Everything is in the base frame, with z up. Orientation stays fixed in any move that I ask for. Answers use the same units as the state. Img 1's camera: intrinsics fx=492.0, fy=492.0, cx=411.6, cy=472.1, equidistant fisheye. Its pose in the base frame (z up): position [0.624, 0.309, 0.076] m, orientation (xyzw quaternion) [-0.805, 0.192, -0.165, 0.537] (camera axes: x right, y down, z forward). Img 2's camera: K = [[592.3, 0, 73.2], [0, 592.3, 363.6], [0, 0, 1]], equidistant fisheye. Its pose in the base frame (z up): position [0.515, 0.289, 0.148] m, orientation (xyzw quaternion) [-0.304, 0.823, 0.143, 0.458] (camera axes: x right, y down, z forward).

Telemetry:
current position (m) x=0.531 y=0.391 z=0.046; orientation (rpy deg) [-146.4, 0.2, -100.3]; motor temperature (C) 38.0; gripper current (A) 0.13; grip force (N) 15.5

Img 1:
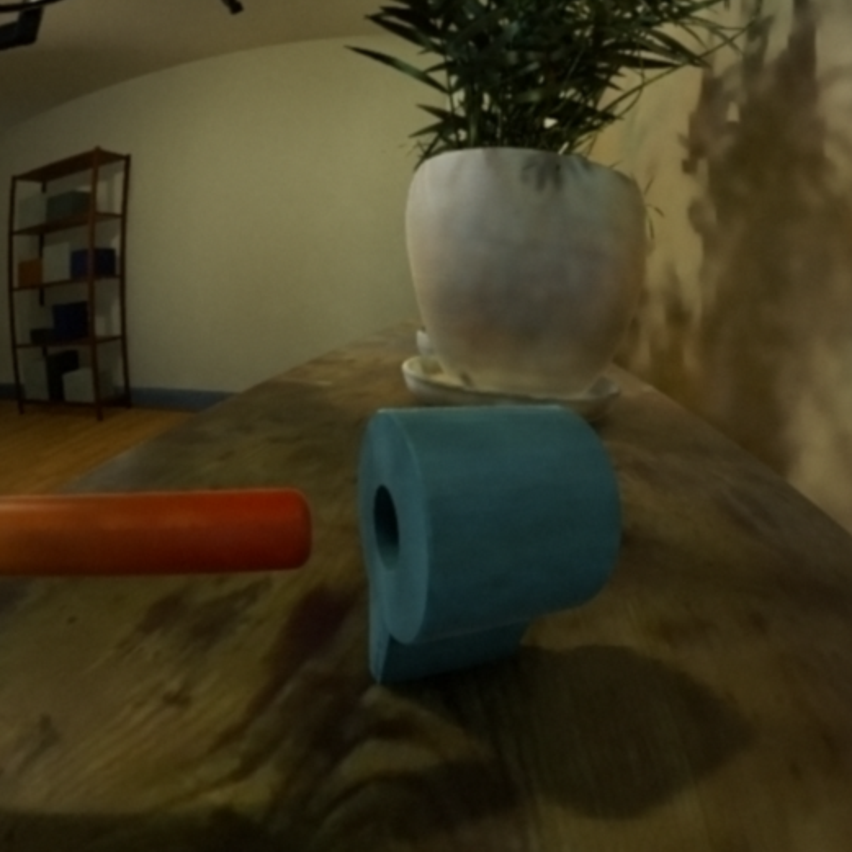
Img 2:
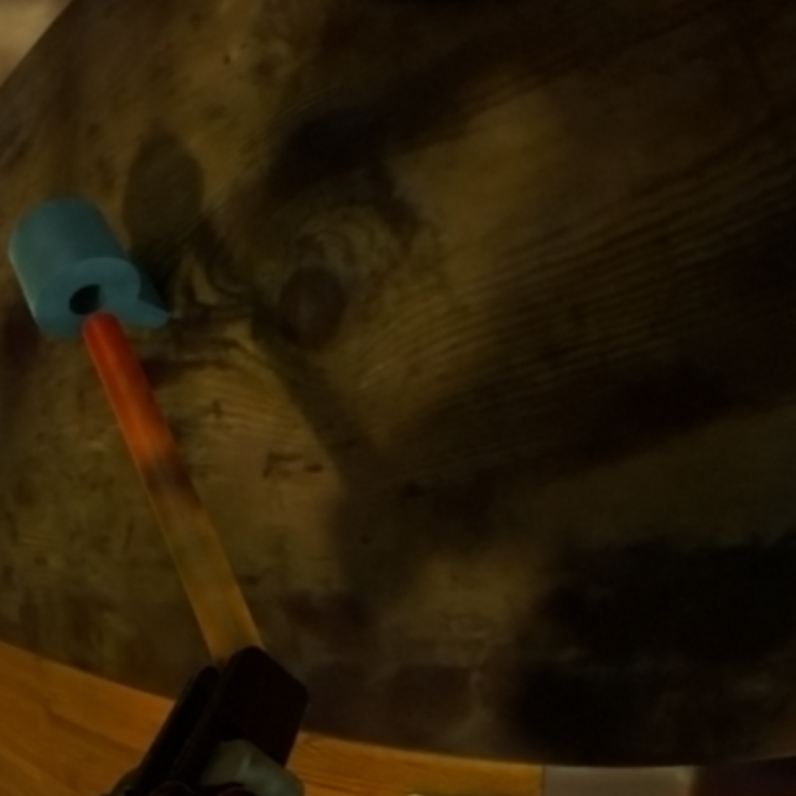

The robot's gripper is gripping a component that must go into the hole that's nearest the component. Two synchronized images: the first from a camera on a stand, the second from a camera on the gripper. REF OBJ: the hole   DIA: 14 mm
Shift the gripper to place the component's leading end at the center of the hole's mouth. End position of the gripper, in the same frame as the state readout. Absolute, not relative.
x=0.544 y=0.391 z=0.043
